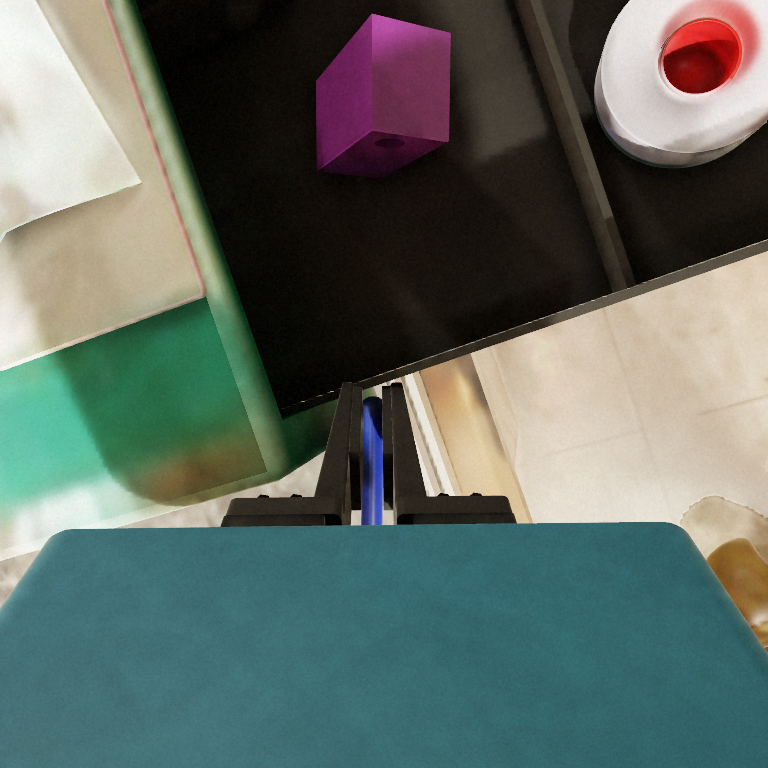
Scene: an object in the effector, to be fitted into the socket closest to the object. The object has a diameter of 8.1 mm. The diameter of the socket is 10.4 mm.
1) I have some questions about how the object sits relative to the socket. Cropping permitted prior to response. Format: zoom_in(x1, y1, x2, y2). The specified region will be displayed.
zoom_in(120, 90, 590, 560)
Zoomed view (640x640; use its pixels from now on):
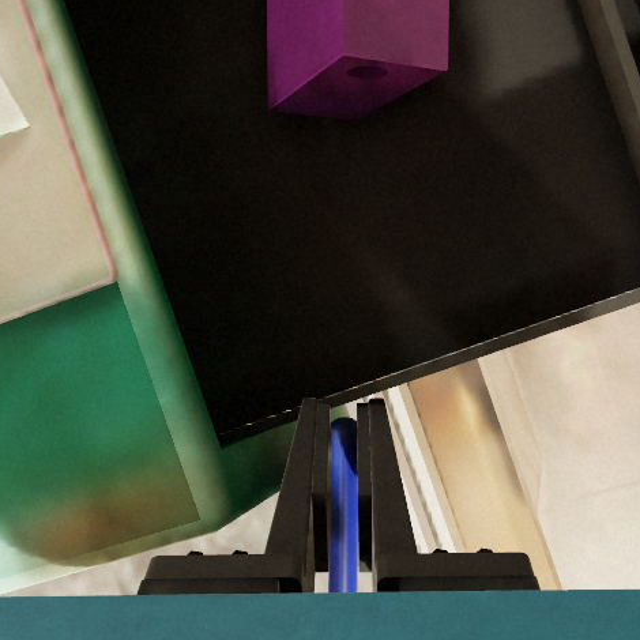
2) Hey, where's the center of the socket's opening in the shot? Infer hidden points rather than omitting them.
(367, 72)
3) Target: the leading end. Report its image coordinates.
(345, 418)
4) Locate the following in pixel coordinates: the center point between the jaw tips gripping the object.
(344, 437)
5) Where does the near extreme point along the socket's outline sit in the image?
(367, 66)
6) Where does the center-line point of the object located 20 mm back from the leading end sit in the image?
(344, 490)
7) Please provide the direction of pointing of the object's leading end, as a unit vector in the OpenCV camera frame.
[0.02, -0.99, -0.16]
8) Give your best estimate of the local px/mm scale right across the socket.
4.0
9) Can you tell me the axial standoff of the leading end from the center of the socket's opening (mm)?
88.4
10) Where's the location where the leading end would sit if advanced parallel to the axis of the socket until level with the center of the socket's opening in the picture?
(345, 76)
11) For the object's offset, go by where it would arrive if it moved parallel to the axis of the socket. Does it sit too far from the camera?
Yes.
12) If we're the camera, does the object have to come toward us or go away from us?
toward us
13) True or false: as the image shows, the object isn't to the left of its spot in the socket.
False
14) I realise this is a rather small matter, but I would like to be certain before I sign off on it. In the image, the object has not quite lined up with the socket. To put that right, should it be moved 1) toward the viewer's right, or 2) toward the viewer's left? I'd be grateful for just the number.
1
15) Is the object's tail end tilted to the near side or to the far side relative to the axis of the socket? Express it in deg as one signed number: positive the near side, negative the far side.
-2.8
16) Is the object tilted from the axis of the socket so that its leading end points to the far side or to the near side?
near side
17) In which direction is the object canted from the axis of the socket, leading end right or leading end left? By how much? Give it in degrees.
0.7 deg right
